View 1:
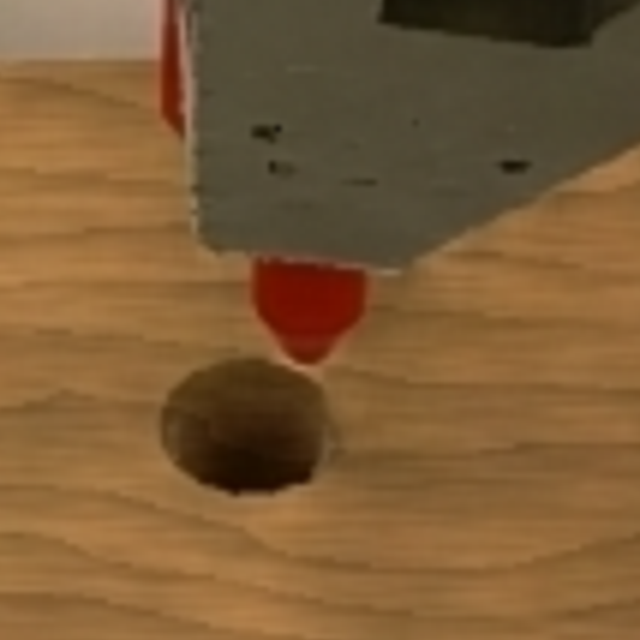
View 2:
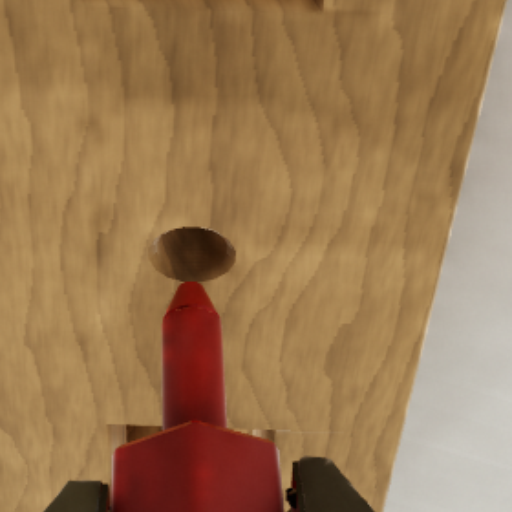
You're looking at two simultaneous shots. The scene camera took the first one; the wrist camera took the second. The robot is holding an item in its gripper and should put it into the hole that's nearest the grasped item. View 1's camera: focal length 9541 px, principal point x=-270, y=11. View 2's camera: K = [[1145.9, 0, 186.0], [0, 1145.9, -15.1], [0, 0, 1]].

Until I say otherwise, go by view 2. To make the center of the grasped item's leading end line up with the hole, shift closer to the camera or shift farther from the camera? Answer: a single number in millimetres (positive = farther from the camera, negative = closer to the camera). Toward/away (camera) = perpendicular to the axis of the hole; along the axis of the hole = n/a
+3
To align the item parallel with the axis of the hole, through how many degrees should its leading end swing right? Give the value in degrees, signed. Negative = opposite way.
+3.2
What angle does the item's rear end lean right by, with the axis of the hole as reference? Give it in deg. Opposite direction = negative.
+3.2
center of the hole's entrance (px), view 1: x=250, y=427
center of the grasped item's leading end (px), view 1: x=306, y=346
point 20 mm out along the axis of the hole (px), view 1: x=262, y=201
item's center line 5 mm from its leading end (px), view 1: x=309, y=293
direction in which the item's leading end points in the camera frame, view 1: [0.01, 0.65, 0.76]
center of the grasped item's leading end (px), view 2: x=190, y=287
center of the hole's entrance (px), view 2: x=191, y=255
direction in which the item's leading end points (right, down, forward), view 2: [-0.02, -0.63, 0.77]
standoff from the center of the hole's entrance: 7 mm
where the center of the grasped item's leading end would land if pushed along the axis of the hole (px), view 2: x=192, y=239
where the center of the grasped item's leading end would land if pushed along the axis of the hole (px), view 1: x=301, y=426
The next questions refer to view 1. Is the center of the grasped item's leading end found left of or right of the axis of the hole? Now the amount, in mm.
right, 3 mm
